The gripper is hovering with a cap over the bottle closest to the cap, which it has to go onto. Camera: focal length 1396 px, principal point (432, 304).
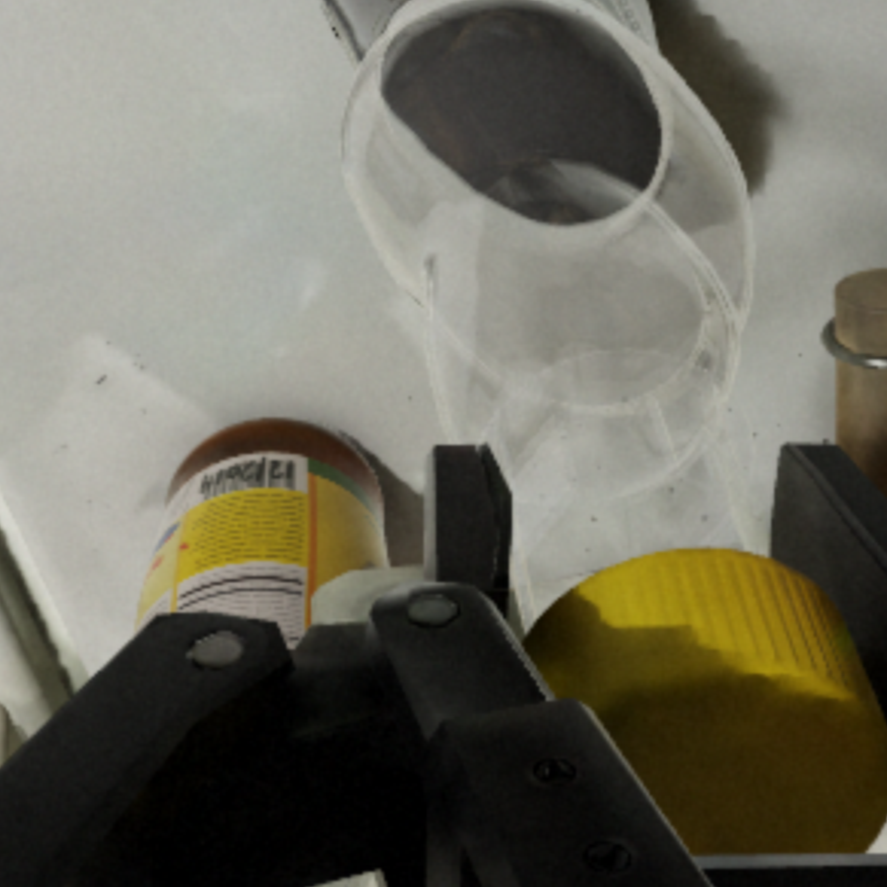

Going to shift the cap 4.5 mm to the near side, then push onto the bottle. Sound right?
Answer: Yes. It's already straight, so go ahead.

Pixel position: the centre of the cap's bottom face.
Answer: (679, 680)

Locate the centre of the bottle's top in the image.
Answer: (642, 575)

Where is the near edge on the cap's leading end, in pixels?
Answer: (644, 552)

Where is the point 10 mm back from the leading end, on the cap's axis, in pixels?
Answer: (700, 756)

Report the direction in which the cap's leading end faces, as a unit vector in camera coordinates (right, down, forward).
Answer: [-0.05, -0.49, 0.87]

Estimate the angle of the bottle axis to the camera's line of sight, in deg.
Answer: 43

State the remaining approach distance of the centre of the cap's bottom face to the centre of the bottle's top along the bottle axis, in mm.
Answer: 11.2 mm

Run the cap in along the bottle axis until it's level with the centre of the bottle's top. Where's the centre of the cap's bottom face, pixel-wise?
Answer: (658, 603)

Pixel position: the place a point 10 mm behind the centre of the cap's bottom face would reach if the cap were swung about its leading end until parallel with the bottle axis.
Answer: (701, 757)
